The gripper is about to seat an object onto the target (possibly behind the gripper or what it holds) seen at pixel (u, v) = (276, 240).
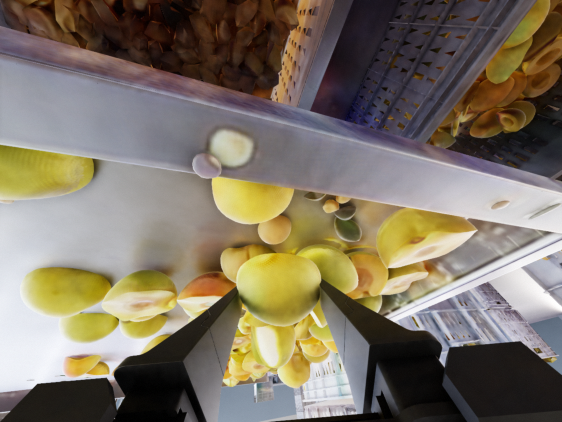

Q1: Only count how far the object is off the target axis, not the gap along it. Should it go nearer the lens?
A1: Yes
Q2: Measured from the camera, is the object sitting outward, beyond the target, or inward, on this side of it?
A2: Outward
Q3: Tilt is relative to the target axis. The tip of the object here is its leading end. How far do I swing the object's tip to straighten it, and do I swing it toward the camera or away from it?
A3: 16°, toward the camera
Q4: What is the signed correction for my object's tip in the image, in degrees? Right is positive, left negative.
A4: -3°
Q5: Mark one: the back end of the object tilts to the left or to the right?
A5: left
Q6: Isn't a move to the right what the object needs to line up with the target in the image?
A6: Yes
